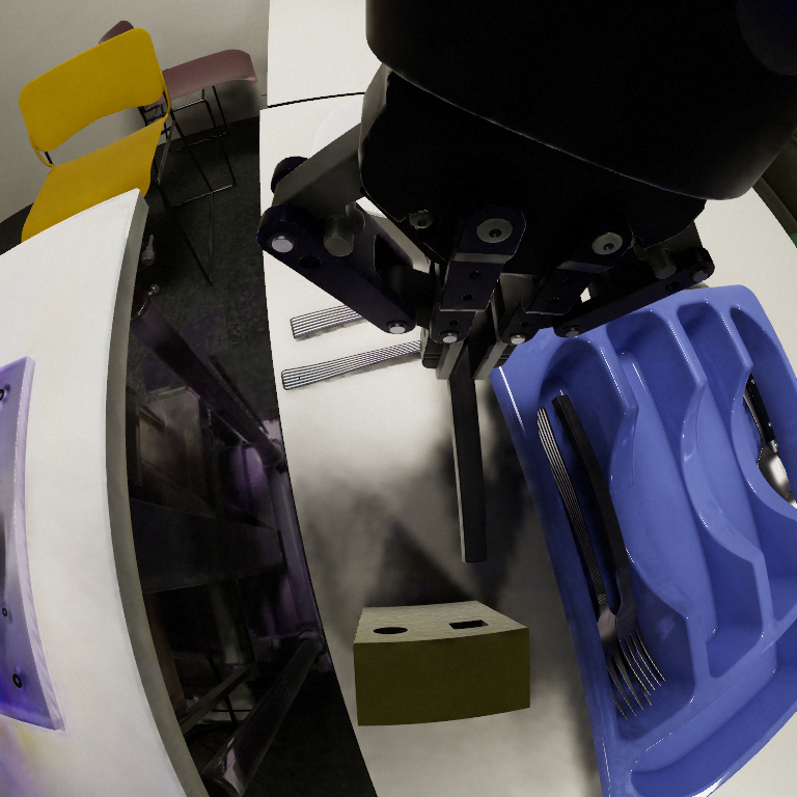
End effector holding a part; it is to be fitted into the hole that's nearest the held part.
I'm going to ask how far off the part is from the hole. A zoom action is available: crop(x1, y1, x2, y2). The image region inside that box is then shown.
crop(350, 470, 550, 670)
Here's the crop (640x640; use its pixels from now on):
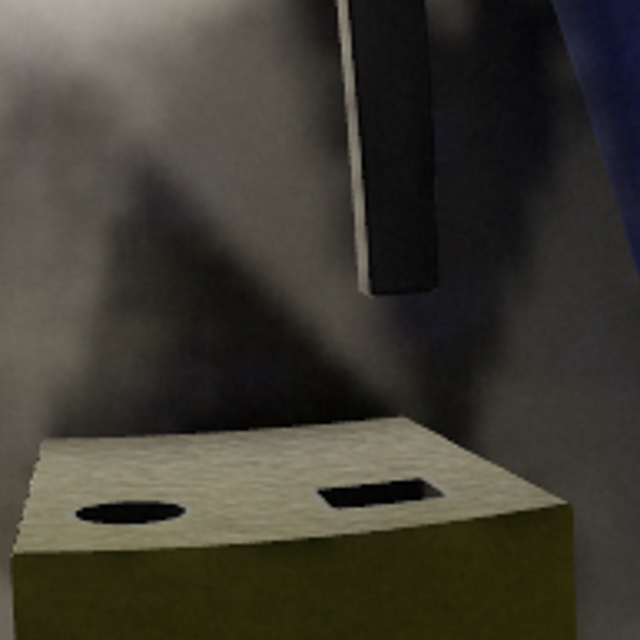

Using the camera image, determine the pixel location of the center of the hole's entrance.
(379,493)

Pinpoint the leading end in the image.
(398,292)

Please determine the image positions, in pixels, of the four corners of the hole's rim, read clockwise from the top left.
(314,489), (421,477), (448,496), (333,510)

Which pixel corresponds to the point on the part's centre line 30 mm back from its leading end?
(383,52)

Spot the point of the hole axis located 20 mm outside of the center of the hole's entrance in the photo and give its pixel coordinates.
(372,339)

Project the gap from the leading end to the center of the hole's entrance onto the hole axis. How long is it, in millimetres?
26 mm

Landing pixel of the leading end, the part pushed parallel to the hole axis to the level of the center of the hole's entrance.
(408,496)

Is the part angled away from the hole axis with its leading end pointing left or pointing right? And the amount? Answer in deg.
0°

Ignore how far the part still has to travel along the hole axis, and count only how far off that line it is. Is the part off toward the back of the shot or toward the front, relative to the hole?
Toward the front

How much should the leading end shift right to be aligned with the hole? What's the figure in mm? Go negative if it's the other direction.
-4

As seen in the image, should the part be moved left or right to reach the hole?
Left

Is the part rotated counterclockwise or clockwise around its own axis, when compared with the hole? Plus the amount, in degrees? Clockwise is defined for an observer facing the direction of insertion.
Clockwise, 2°
